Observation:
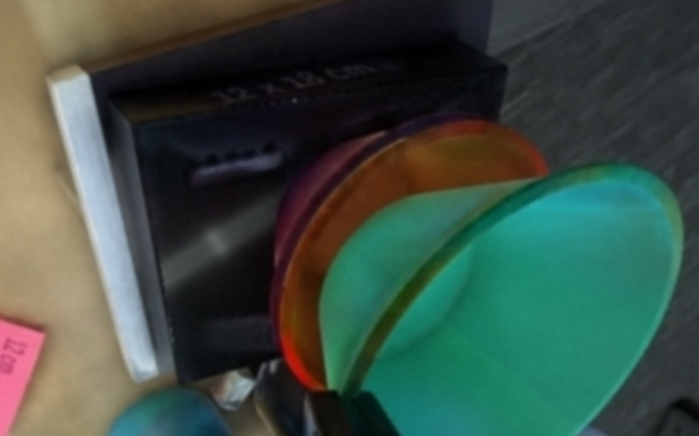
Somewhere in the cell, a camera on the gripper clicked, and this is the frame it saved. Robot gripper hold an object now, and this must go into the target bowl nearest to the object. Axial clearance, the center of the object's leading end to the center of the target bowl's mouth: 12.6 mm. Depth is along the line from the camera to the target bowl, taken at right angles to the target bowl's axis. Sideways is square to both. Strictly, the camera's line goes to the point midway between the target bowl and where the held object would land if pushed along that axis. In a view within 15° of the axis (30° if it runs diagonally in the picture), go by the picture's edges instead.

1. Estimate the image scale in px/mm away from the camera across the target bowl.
1.7
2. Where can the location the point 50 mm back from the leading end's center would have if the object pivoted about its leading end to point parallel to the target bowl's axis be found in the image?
[493, 365]
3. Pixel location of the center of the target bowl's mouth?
[422, 281]
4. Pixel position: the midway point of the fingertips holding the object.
[337, 424]
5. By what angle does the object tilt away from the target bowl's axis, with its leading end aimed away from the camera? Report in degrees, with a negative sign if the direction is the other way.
-1
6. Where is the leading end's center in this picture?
[395, 279]
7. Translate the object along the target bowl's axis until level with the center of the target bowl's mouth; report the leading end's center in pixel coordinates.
[376, 262]
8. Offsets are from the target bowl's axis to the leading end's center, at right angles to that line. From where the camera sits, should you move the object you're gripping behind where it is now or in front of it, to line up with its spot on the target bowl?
Behind
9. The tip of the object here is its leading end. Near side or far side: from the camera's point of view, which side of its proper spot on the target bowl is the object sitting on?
Near side
